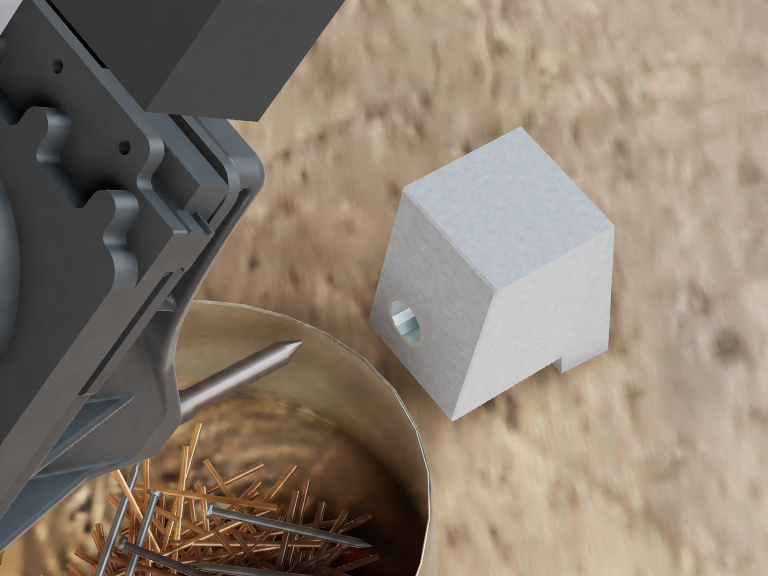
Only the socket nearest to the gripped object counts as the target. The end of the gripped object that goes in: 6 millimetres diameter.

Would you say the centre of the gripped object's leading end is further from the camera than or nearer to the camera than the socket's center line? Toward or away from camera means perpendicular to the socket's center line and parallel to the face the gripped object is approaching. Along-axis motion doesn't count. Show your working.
Leading end at [300, 343], socket at [405, 321]
Gap along the axis ≈ 28.8 mm
Pushed straight in, it lands at [399, 289]
Its miss has a component of 10.0 px nearer to the camera
Scale that way ≈ 1.96 px/mm
Offset = 10.0 / 1.96 = 5.1 mm
Answer: nearer
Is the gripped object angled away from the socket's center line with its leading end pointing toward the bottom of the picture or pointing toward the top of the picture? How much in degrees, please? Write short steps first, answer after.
Leading end at [300, 343]
30 mm back along its center line: [191, 400]
If it were straight, that would be at [191, 402]
The difference has a component of 2.1 px toward the top of the picture
At about 4.53 px/mm, that's 2.1 / 4.53 = 0.5 mm
Its rear end leans asin(0.5 / 30) = 1° that way, so its leading end points toward the bottom of the picture
Answer: down, 1°
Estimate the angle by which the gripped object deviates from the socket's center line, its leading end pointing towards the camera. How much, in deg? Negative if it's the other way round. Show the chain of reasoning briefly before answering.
If it were straight, the gripped object would be seen about 66° from end-on
It's seen about 65° from end-on
Its rear end leans 66 - 65 = 1° nearer to the camera, so its leading end points further from the camera
Answer: -1
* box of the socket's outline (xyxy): [390, 300, 420, 342]
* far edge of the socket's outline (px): [396, 327]
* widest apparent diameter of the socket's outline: 47 px
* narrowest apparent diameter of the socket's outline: 21 px
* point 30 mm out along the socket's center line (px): [304, 378]
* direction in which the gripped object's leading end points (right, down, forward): [0.78, -0.41, 0.46]
